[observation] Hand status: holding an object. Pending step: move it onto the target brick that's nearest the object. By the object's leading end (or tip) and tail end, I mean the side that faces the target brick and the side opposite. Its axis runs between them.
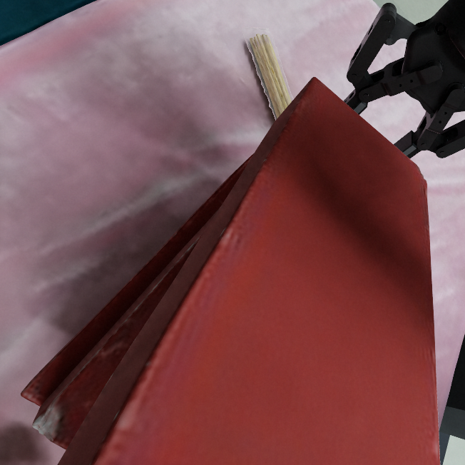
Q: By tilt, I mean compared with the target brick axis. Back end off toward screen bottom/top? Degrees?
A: Toward screen top, 18°
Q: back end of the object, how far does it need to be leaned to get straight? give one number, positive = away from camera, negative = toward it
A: -13°
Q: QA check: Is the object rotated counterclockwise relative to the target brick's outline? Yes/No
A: Yes
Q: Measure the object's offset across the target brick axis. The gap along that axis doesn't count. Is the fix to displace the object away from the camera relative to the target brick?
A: Yes
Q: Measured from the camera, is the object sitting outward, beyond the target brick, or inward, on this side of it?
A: Inward
